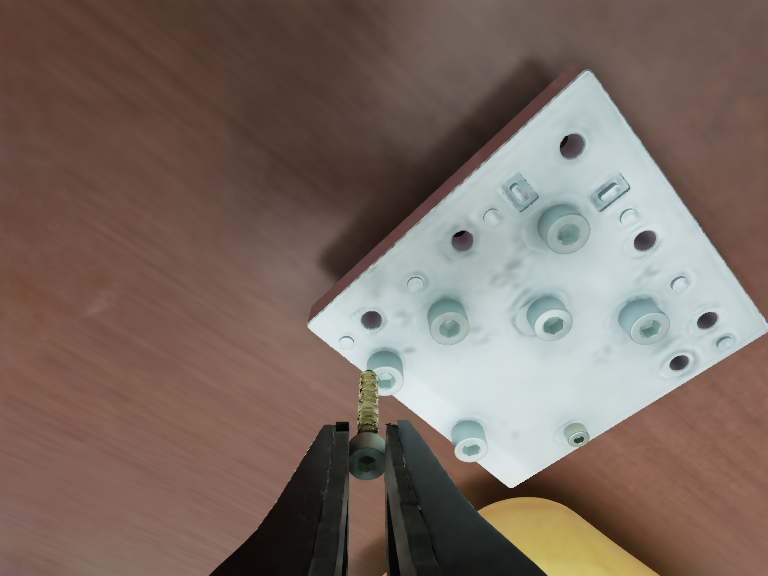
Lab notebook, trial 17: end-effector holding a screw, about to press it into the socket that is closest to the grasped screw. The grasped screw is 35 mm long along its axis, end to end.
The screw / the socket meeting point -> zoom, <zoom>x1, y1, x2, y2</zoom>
<zoom>270, 260, 490, 480</zoom>
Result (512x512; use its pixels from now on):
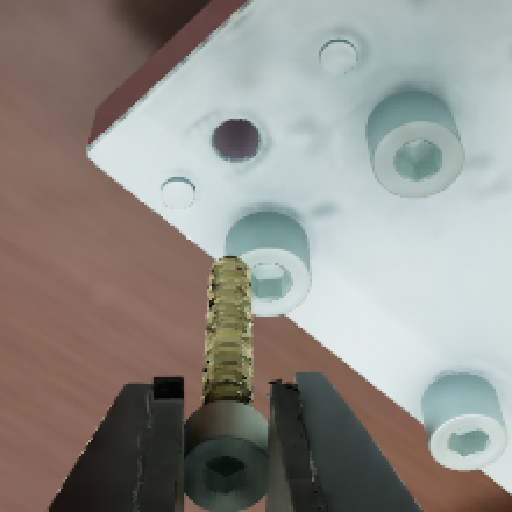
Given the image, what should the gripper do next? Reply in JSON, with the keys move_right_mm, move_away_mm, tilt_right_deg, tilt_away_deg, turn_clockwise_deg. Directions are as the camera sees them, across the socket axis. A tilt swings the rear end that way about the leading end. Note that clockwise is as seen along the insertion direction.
{"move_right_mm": 0.4, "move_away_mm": 0.2, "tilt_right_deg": 0, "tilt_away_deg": 9, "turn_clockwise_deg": 0}
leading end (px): (230, 269)
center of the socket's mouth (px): (236, 140)
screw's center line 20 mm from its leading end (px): (228, 371)
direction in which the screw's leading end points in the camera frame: [-0.02, -0.32, 0.95]
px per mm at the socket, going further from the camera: 6.1
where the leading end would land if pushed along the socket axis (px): (233, 139)
